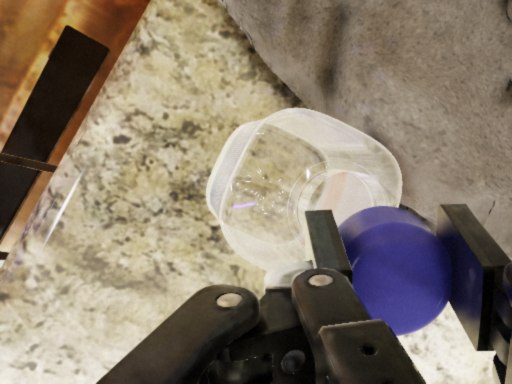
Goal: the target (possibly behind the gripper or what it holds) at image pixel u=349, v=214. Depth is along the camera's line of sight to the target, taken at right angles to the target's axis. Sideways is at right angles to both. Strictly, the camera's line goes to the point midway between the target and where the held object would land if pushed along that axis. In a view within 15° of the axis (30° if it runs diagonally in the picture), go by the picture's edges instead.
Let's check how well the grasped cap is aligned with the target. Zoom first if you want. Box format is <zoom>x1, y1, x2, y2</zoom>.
<zoom>242, 110, 512, 380</zoom>
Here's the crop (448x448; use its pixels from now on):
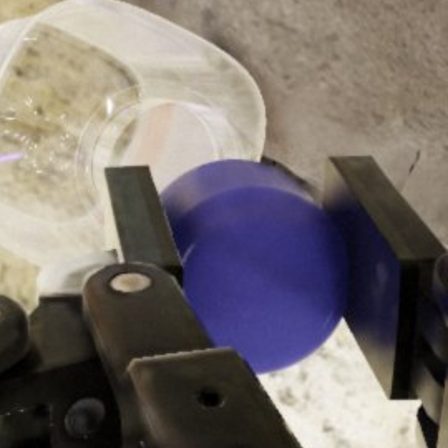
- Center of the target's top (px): [178, 173]
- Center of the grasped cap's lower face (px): [230, 248]
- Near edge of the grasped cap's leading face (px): [148, 208]
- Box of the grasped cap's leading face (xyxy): [137, 158, 322, 333]
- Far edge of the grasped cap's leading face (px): [309, 286]
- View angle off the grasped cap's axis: 22°
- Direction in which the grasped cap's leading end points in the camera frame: [0.00, -0.22, 0.98]
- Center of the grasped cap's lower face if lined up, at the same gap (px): [192, 179]
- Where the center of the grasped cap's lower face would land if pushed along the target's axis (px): [214, 239]
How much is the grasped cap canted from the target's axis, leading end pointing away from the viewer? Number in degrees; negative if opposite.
2
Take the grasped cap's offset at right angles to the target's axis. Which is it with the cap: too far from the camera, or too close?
Too far from the camera, 11 mm.
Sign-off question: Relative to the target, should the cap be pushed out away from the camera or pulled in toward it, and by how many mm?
In toward the camera, 11 mm
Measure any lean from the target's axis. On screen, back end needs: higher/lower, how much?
Higher, 11°
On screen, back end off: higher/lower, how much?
Lower, 11°
